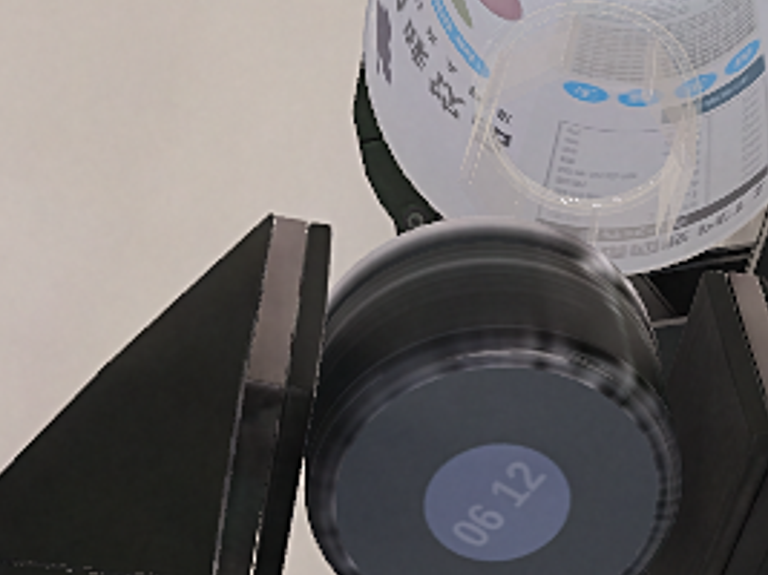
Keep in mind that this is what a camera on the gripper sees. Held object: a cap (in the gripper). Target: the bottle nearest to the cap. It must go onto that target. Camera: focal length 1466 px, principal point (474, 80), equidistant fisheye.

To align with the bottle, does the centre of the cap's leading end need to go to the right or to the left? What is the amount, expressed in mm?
4.6 mm right
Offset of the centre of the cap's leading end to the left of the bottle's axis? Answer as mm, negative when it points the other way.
4.6
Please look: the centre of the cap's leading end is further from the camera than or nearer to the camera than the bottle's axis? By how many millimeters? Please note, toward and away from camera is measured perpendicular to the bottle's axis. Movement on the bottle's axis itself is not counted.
3.8 mm further
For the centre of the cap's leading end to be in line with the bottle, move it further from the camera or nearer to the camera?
Nearer
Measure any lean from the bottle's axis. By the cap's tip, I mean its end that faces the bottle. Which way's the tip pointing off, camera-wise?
Away from the camera.
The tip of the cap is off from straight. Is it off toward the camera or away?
away
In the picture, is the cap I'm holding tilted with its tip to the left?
Yes
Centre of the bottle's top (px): (575, 174)
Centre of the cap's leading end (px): (480, 373)
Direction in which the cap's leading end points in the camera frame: [-0.07, -0.33, 0.94]
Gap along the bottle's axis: 36.1 mm
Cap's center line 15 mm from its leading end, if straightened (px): (452, 474)
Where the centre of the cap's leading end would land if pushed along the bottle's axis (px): (528, 194)
